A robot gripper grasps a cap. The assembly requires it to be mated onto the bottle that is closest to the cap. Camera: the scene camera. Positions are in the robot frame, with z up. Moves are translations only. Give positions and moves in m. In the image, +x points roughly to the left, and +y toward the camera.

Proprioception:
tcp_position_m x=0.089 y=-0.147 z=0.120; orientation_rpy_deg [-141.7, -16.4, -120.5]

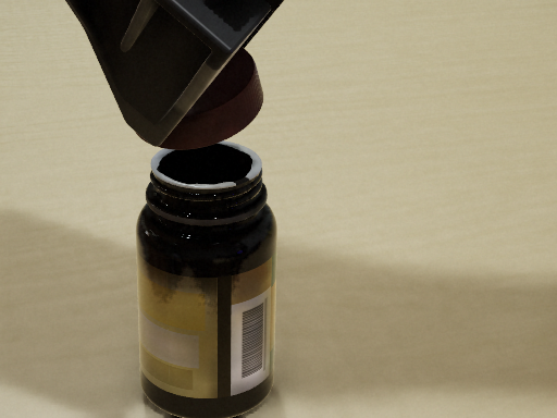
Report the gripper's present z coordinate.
0.120

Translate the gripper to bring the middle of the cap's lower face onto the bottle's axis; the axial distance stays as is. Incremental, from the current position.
x=-0.002 y=-0.019 z=0.000

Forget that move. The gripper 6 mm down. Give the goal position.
x=0.089 y=-0.147 z=0.114
